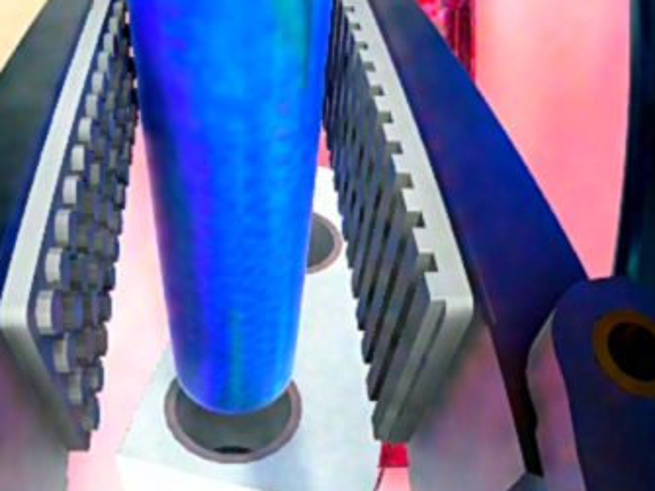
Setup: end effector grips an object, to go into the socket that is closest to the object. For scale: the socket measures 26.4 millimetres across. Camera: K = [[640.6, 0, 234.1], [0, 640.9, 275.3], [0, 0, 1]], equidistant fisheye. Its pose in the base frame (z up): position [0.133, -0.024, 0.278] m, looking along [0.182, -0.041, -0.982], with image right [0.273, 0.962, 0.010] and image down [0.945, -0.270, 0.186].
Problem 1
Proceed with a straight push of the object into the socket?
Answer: Not yet. Tilt the object's rear end 5.7° away from the camera, pivoting on its leading end. Then guide it straight in.

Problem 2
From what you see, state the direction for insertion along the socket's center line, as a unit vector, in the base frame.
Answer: [0.81, -0.23, -0.54]

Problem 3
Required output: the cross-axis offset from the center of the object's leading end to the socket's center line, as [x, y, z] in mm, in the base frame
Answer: [-0.2, -0.2, -0.2]

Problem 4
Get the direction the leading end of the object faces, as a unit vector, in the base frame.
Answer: [0.76, -0.20, -0.62]
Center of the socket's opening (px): [233, 404]
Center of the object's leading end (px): [234, 367]
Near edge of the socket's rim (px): [232, 454]
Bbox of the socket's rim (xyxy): [174, 359, 291, 454]
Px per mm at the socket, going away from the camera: 3.6
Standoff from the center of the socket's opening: 13.8 mm
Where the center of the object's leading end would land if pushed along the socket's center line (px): [234, 405]
